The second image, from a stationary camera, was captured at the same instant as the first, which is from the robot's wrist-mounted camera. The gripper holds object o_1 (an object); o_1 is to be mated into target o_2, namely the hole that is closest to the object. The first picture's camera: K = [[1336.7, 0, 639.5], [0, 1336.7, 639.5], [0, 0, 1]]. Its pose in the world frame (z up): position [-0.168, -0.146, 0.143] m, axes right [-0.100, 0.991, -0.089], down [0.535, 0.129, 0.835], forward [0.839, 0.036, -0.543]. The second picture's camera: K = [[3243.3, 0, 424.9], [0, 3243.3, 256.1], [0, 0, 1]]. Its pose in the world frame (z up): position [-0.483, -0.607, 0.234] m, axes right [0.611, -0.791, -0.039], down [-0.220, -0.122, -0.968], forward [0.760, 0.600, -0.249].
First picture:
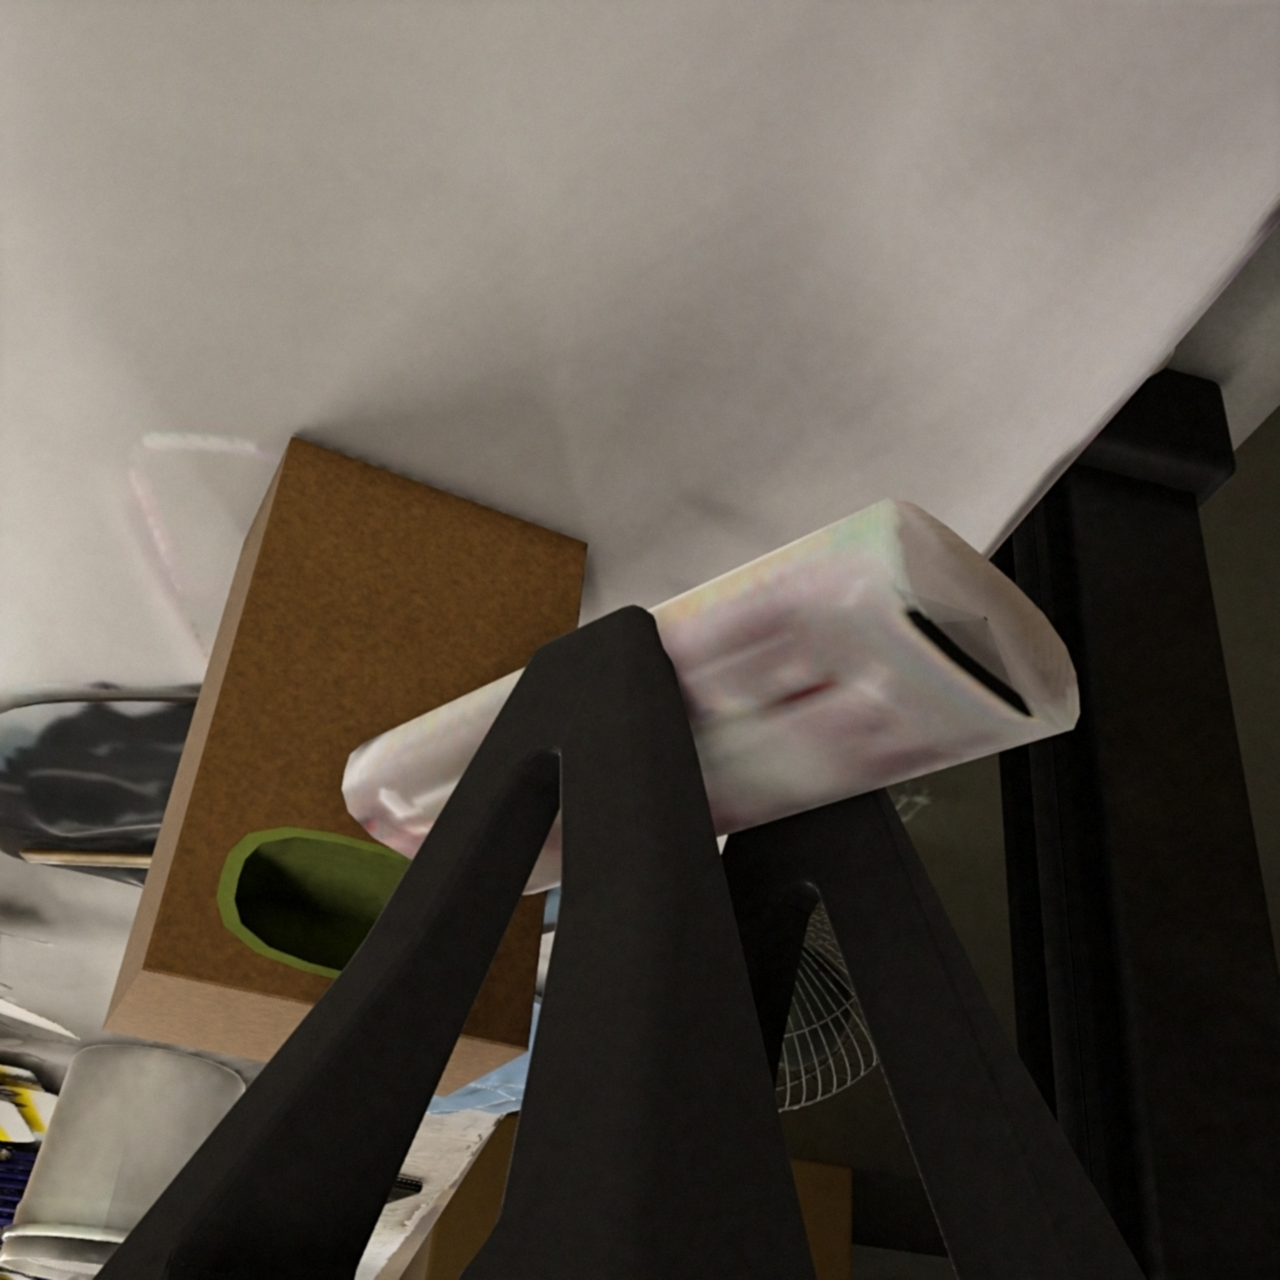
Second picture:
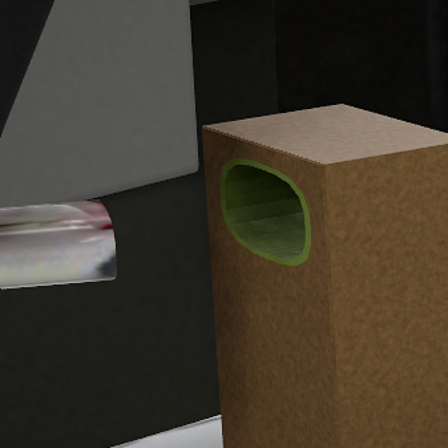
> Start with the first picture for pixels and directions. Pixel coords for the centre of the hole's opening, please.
[363, 911]

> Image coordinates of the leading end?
[451, 820]

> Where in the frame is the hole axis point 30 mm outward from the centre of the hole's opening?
[435, 839]

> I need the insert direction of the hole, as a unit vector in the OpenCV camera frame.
[-0.46, 0.45, 0.77]

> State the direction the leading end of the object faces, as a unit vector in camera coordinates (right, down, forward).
[-0.71, 0.32, 0.63]

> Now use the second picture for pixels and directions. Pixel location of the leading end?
[106, 239]

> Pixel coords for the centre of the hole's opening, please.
[264, 211]

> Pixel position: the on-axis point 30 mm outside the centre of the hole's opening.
[134, 234]

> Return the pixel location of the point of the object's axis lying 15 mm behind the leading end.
[32, 245]

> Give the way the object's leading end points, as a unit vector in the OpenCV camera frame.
[0.98, -0.08, 0.20]

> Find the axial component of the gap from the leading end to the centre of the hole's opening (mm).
36.5

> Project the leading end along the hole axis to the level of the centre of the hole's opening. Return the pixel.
[265, 211]

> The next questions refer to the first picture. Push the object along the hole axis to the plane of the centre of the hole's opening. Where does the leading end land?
[360, 911]

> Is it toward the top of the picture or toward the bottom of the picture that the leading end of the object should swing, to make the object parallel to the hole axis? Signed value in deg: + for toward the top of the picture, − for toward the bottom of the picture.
-2

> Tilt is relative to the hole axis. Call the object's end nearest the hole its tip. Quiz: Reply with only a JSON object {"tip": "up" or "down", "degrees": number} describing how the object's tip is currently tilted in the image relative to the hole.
{"tip": "up", "degrees": 2}

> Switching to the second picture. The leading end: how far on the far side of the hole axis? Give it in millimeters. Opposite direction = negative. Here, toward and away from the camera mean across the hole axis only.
-0.4

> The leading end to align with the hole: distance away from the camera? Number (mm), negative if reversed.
0.4
